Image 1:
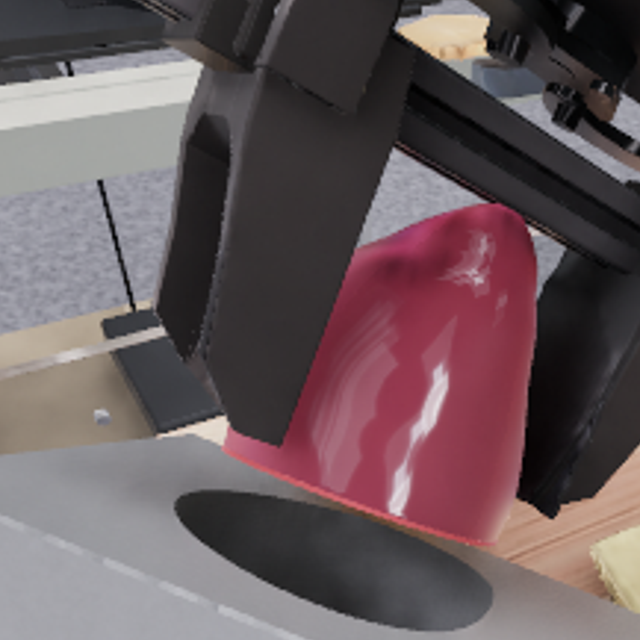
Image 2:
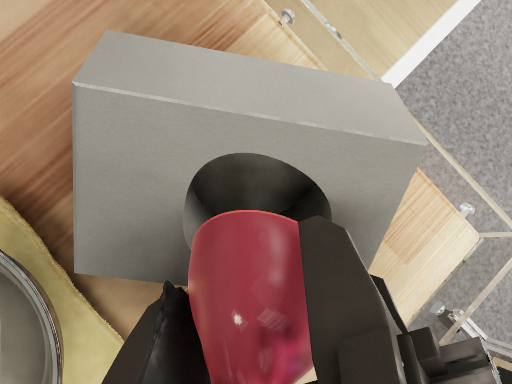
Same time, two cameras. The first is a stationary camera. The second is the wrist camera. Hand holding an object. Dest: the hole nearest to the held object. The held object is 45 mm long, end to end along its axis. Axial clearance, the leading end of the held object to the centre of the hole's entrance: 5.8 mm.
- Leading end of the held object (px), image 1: [369, 500]
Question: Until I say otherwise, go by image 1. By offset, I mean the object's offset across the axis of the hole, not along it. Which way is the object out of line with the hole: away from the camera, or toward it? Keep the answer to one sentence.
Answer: It is out of line away from the camera.
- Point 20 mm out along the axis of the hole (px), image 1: [396, 416]
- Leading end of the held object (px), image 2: [255, 258]
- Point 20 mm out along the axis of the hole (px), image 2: [255, 268]
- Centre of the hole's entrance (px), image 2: [253, 218]
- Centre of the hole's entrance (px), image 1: [348, 556]
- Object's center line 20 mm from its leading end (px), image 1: [418, 368]
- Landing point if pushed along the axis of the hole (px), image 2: [254, 245]
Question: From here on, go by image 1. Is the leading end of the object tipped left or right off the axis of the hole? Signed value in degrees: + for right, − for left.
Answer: -1
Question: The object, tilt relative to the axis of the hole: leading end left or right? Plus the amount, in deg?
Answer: 1° left
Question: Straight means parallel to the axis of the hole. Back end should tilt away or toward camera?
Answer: toward
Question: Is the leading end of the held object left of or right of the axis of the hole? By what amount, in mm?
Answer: 0.3 mm right
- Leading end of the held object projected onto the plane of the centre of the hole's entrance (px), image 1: [357, 537]
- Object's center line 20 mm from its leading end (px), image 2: [257, 319]
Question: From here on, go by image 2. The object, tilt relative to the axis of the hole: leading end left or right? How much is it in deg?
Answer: 0°
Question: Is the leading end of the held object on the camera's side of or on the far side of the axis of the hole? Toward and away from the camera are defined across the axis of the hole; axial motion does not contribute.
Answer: Far side
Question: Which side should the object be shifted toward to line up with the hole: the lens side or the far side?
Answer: the lens side
